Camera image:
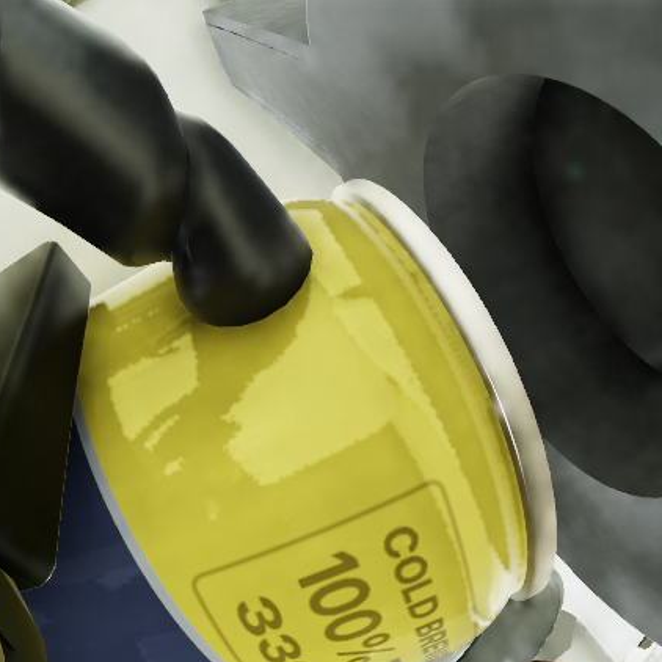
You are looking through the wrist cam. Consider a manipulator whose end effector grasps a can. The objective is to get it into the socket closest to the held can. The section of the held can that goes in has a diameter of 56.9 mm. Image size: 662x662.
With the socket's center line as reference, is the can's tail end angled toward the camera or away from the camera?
Away
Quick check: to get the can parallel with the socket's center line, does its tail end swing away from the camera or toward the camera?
Toward
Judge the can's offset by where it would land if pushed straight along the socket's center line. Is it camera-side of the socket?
No.
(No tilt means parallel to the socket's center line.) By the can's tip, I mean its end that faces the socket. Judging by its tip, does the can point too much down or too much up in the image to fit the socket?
down
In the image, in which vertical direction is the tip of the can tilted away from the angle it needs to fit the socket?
Down
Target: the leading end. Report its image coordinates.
[444, 386]
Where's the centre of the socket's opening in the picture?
[558, 303]
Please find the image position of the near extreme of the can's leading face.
[506, 340]
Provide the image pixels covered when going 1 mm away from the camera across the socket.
4.1
